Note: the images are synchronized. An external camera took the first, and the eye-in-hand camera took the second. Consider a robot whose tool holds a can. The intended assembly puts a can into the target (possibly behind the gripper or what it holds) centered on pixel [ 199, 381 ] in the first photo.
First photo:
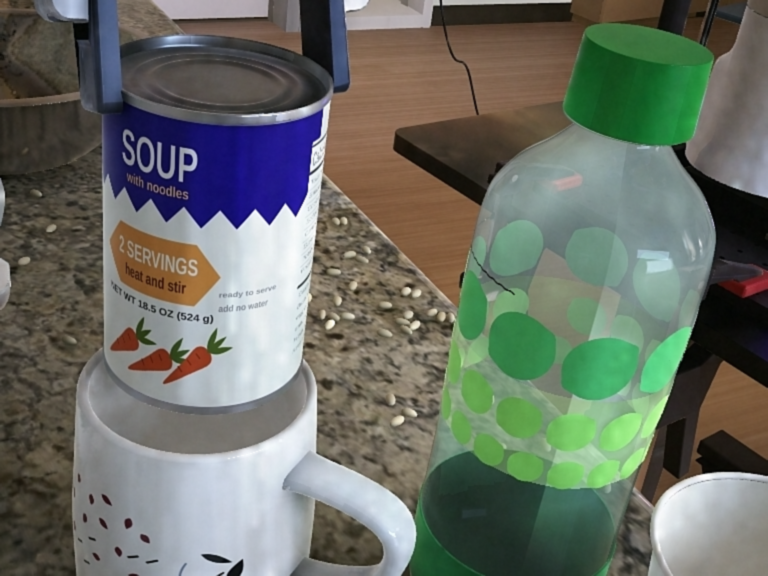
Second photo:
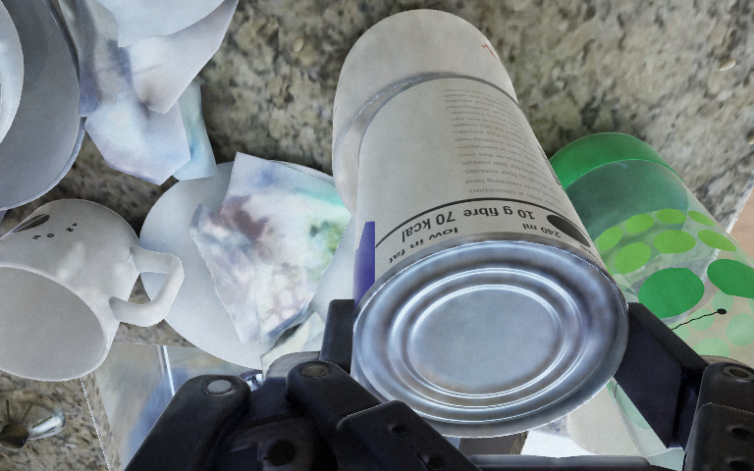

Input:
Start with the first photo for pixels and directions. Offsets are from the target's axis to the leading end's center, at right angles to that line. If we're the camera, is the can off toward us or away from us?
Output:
away from us

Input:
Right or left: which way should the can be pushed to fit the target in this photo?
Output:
It should be pushed to the left.

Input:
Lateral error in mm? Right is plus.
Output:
1.6 mm
